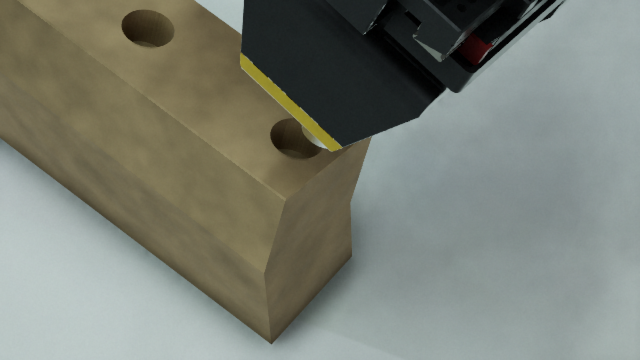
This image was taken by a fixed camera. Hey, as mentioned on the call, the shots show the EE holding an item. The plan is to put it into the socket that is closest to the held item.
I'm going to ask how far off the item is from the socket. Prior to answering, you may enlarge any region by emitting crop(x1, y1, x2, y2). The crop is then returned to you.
crop(230, 50, 400, 220)
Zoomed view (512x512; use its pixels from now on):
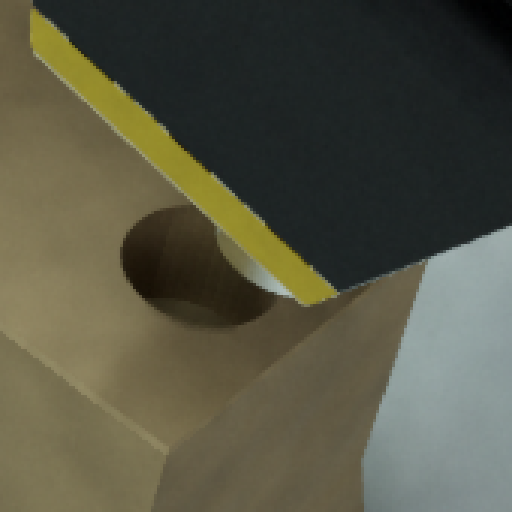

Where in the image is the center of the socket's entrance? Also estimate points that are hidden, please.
[202, 266]

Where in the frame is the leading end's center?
[291, 243]

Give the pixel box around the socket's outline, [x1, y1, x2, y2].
[121, 205, 283, 327]

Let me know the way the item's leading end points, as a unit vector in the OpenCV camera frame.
[-0.21, 0.67, 0.71]

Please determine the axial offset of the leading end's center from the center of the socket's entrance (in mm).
9.0 mm

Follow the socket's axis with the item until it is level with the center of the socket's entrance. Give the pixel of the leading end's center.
[271, 309]

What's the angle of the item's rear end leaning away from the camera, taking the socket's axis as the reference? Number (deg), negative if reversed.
1

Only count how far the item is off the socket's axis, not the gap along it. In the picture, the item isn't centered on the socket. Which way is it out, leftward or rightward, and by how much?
Rightward, 7.2 mm

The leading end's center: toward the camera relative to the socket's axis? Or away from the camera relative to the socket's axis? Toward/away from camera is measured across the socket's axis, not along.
toward

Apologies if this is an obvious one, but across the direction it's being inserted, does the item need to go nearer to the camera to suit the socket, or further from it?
further
